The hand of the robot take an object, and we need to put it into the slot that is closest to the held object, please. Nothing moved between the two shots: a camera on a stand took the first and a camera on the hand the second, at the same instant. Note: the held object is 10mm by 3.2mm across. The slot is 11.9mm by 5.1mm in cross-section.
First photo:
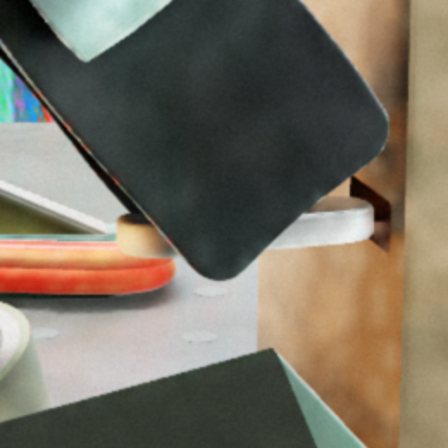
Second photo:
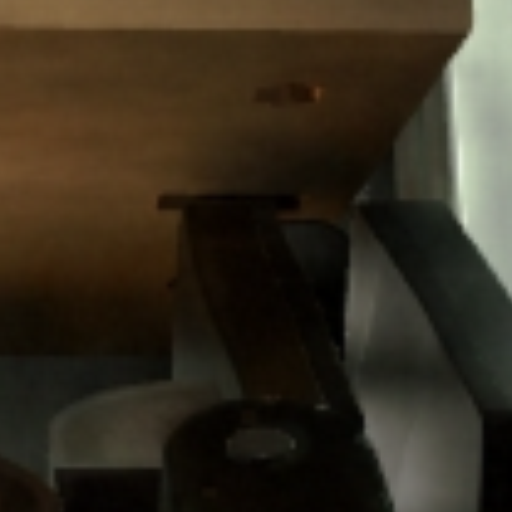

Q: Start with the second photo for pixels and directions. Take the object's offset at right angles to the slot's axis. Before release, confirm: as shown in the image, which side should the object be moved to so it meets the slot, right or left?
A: Left
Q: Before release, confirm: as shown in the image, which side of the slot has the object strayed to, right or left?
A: Right
